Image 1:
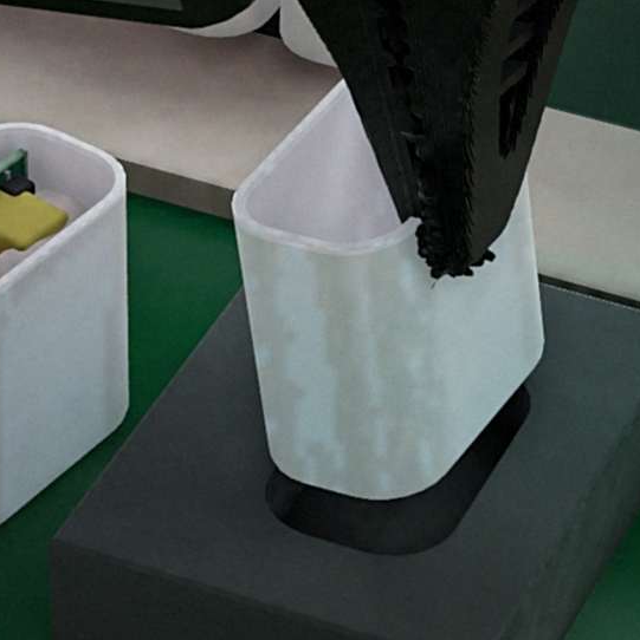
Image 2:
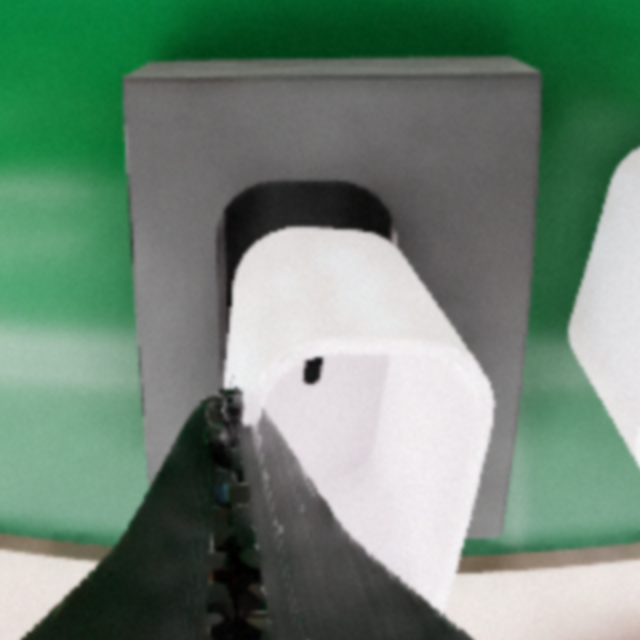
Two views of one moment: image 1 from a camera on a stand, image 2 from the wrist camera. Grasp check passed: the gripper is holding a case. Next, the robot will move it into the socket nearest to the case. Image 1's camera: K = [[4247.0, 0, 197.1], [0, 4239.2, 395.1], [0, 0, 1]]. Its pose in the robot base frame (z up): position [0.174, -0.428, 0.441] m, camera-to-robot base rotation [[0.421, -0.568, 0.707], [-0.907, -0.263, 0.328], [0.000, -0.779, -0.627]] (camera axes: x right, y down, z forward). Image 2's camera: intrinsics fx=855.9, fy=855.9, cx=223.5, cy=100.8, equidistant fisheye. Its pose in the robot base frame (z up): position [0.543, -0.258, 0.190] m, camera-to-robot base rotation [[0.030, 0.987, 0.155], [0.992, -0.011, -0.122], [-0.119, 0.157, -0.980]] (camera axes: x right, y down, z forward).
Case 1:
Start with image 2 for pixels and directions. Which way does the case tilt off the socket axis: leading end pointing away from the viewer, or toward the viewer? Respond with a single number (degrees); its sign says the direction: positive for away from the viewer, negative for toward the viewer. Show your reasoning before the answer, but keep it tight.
If it were straight, the case would be seen about 27° from end-on
It's seen about 26° from end-on
Its tail end leans 27 - 26 = 1° toward the viewer, so its leading end points away from the viewer
Answer: 1

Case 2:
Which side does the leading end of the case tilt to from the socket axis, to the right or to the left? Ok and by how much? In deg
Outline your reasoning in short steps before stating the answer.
Leading end at x=312, y=364
30 mm back along its center line: x=339, y=466
If it were straight, that would be at x=306, y=471
The difference has a component of 32.7 px to the right
At about 8.21 px/mm, that's 32.7 / 8.21 = 4.0 mm
Its tail end leans asin(4.0 / 30) = 8° that way, so its leading end points to the left
Answer: left, 8°

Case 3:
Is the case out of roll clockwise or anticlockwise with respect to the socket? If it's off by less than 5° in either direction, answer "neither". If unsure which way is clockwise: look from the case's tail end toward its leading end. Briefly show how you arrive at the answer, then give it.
Across its leading end, its midline runs from x=226, y=359 to x=397, y=367
Matched to the socket, that would run from x=225, y=368 to x=398, y=358
So it's rolled about 7° clockwise
Answer: clockwise

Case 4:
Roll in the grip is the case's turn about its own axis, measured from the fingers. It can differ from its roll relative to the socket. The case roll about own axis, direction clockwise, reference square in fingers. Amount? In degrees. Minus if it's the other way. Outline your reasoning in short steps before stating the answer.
Across its leading end, its midline runs from x=226, y=359 to x=397, y=367
Square in the fingers, that would run from x=225, y=368 to x=398, y=358
So it's rolled about 7° clockwise
Answer: 7

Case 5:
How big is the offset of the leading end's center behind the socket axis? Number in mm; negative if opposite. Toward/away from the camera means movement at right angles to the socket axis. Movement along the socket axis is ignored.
5.7

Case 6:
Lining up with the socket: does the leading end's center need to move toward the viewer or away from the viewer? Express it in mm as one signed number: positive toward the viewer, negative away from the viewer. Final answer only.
5.7

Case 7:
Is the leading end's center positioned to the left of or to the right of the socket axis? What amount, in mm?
right, 1.5 mm
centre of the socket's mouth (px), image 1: x=399, y=446
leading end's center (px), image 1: x=408, y=400
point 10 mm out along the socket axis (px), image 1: x=401, y=390
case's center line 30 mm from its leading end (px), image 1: x=386, y=223
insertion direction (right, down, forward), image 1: [0.00, 0.78, 0.63]
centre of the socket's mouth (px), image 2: x=306, y=321
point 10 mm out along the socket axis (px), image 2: x=303, y=348
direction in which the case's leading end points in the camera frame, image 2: [-0.01, -0.13, 0.99]
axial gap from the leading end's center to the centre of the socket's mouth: 3.6 mm
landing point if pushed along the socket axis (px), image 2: x=313, y=354
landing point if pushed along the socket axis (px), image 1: x=407, y=420
